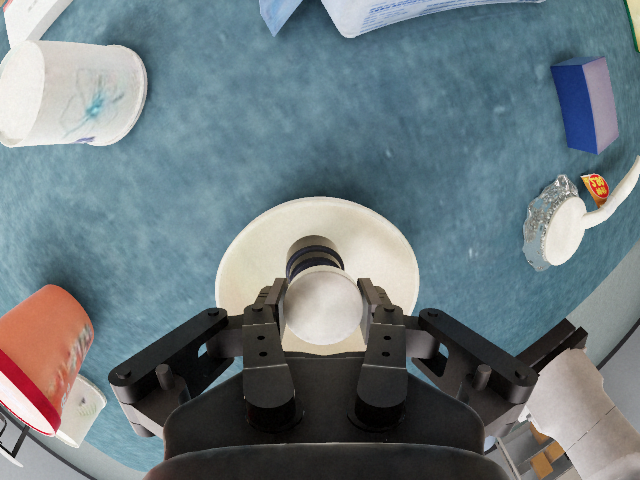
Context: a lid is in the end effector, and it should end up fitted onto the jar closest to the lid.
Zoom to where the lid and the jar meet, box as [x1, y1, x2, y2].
[270, 230, 410, 370]
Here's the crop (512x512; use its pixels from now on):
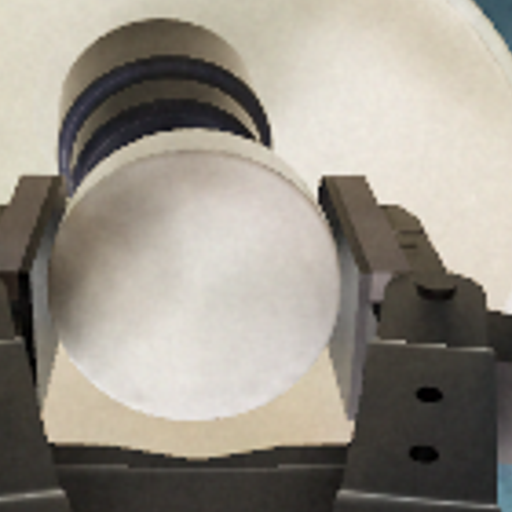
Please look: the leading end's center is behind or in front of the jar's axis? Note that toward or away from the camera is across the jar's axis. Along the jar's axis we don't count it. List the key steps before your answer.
Leading end at (193, 261), jar at (172, 192)
Gap along the axis ≈ 28.4 mm
Pushed straight on, it lands at (175, 163)
Its miss has a component of 28.7 px toward the viewer
Scale that way ≈ 4.97 px/mm
Offset = 28.7 / 4.97 = 5.8 mm
Answer: in front
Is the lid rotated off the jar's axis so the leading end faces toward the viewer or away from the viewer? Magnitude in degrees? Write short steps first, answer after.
If it were straight, the lid would be seen about 37° from end-on
It's seen about 21° from end-on
Its tail end leans 37 - 21 = 16° toward the viewer, so its leading end points away from the viewer
Answer: 16° away
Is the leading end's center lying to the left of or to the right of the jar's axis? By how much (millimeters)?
1.5 mm right
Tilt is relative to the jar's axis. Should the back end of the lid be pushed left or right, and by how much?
Right, 3°
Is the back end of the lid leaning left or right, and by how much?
Left, 3°
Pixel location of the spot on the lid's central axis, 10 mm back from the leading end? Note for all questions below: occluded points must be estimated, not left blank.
(194, 286)
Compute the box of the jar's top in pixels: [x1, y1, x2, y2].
[72, 106, 268, 271]
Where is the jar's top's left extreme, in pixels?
(74, 209)
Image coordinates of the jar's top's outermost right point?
(269, 175)
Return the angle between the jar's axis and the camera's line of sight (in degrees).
33
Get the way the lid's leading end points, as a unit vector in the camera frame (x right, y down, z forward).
[0.00, -0.14, 0.99]
